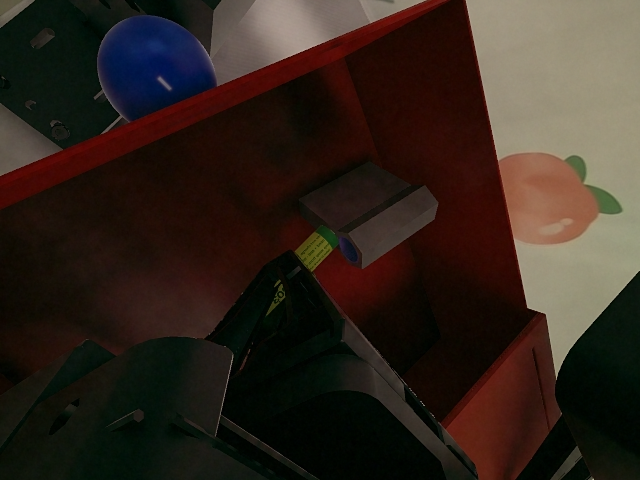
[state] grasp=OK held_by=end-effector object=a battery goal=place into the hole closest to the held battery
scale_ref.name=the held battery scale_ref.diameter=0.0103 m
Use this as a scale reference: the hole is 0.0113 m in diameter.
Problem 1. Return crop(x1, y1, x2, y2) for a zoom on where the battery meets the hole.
crop(290, 180, 400, 290)
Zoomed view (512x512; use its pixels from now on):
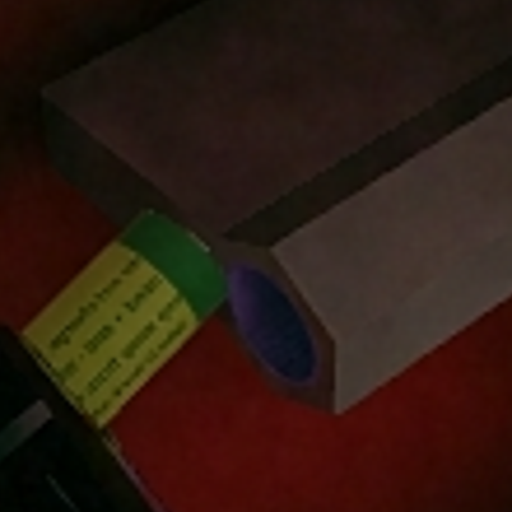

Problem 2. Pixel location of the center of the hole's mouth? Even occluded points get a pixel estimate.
x=270, y=324

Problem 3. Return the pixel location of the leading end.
x=196, y=242

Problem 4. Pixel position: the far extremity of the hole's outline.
x=246, y=337

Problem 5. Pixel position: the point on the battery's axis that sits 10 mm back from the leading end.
x=116, y=324

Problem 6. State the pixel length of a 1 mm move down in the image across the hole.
11.6

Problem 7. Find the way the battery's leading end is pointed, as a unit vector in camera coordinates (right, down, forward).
[0.68, -0.69, 0.22]

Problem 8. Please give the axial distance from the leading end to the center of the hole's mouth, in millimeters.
1.7

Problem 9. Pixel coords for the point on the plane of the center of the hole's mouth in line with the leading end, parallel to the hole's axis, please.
x=211, y=233

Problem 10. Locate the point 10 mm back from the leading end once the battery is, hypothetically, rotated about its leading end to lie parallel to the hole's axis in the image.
x=103, y=299

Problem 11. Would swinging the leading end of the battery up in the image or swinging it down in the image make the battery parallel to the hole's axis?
Down

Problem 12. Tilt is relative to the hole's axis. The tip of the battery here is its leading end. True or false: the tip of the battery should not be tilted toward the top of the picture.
True

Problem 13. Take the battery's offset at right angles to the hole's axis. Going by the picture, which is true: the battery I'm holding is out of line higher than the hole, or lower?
higher

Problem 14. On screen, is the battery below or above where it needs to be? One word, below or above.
above

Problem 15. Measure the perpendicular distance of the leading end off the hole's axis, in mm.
9.4
